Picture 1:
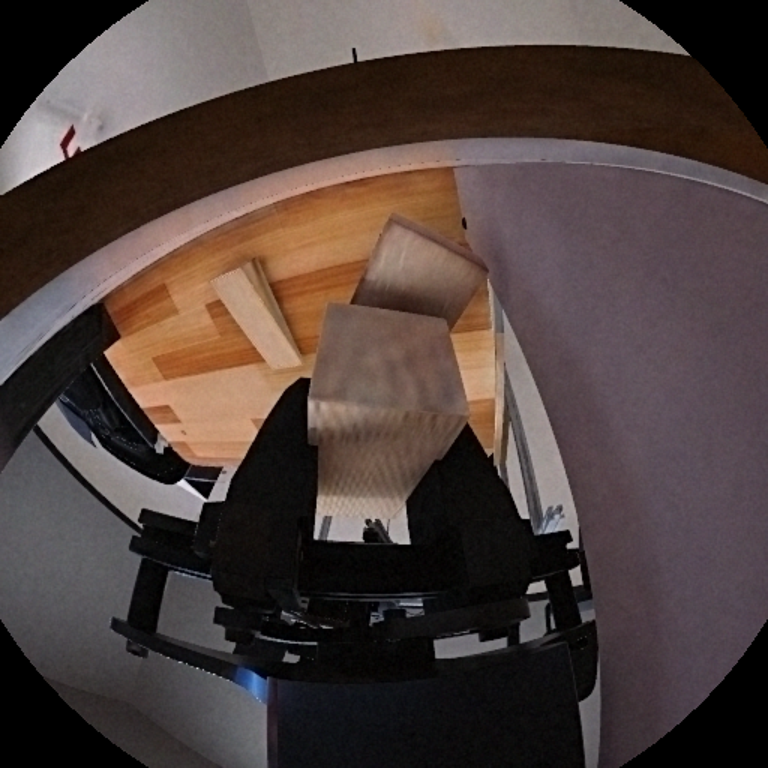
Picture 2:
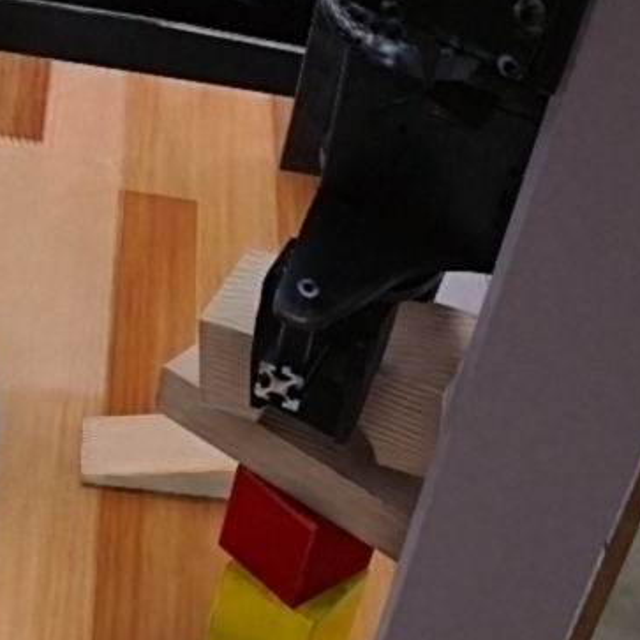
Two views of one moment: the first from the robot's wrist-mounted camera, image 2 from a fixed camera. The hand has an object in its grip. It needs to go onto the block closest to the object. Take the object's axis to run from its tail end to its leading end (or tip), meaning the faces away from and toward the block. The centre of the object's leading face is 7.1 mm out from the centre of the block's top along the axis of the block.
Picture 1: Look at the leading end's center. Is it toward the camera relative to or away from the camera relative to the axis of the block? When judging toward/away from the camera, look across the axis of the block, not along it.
Away

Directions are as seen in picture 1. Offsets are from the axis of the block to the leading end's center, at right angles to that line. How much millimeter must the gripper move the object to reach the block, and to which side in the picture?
0.9 mm to the left

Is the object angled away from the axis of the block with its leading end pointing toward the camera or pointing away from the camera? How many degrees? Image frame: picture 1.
Toward, 7°

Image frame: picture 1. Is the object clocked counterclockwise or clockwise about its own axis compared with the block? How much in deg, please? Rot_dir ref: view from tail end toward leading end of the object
Counterclockwise, 13°

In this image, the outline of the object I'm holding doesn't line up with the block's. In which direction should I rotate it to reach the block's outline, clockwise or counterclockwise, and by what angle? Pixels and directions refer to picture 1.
Clockwise, 13°.

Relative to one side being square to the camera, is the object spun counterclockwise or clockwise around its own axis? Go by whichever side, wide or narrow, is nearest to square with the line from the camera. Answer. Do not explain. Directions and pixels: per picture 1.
Clockwise

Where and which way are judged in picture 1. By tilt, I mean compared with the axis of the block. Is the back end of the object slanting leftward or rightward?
It slants rightward.

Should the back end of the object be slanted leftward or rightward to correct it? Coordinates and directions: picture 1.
It should be slanted leftward.
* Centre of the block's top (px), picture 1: (370, 373)
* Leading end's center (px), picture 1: (368, 392)
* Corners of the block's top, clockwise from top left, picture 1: (386, 218), (491, 271), (361, 462), (296, 437)
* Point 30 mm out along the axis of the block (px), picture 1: (351, 447)
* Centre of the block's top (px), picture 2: (338, 428)
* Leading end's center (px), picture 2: (337, 405)
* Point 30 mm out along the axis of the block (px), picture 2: (365, 332)
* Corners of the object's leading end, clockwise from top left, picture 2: (247, 334), (475, 405), (434, 482), (198, 406)
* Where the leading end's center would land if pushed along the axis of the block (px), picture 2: (331, 427)
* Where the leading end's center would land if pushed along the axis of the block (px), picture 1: (371, 377)

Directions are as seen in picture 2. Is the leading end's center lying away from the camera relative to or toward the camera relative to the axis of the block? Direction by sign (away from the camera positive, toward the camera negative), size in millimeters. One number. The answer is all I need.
-0.5
